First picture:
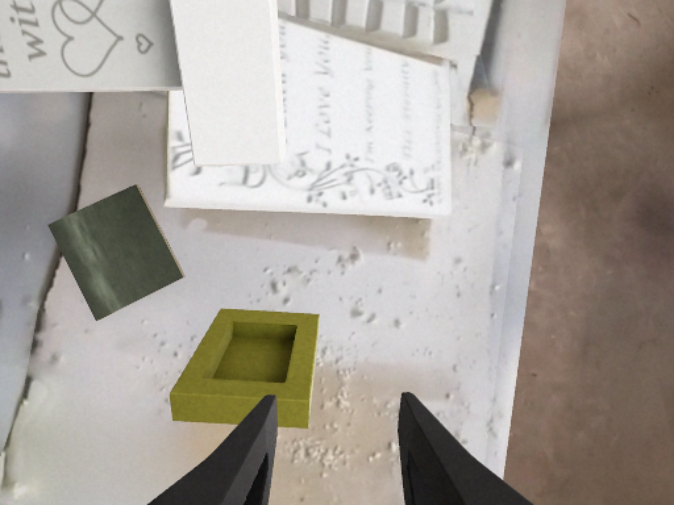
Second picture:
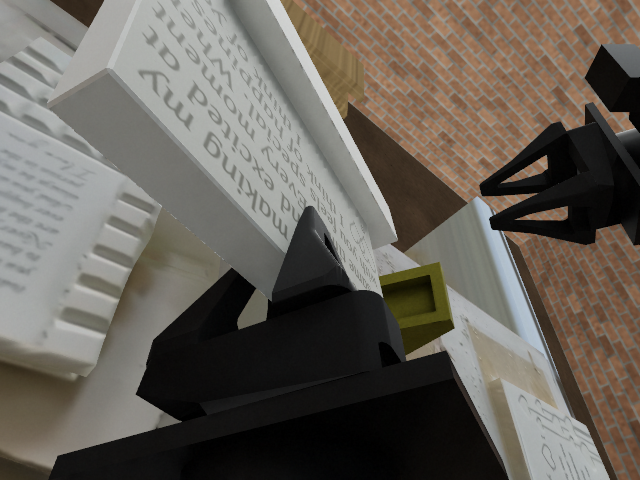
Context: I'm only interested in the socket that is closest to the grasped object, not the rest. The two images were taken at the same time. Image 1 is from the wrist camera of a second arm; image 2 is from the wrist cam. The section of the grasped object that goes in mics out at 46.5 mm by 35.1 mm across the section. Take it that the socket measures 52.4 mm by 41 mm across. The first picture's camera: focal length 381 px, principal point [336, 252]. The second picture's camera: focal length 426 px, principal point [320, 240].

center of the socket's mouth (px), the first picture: [255, 348]
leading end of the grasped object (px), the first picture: [246, 158]
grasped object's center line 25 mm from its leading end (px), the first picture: [240, 99]
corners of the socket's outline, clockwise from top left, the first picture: [231, 321], [297, 325], [285, 383], [201, 378]
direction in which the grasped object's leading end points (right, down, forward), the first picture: [0.02, 0.93, 0.36]
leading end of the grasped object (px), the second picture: [365, 234]
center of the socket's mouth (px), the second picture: [405, 298]
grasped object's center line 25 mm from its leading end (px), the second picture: [353, 215]
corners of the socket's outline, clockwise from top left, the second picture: [378, 286], [429, 274], [436, 311], [380, 322]
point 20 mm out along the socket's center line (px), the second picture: [399, 287]
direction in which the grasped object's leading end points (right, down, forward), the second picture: [0.43, 0.55, 0.72]
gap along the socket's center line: 103 mm
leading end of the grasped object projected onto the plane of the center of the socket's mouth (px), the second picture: [403, 300]
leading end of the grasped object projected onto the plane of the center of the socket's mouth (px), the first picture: [251, 346]
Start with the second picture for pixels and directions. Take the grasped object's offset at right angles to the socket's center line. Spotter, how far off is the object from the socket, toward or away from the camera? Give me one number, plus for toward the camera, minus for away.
+2 mm
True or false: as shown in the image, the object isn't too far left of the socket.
False
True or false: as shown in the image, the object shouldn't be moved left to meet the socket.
True
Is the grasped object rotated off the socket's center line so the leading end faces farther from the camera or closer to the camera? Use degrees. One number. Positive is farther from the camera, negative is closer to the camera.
4
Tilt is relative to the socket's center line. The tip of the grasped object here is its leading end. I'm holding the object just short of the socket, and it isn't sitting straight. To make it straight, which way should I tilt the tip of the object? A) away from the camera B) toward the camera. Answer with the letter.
B
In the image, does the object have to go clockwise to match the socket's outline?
Yes.
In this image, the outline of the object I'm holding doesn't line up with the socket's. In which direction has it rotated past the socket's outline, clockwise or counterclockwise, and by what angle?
Counterclockwise, 6°.
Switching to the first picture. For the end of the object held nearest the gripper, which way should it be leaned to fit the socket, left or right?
right
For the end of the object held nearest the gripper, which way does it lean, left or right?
left
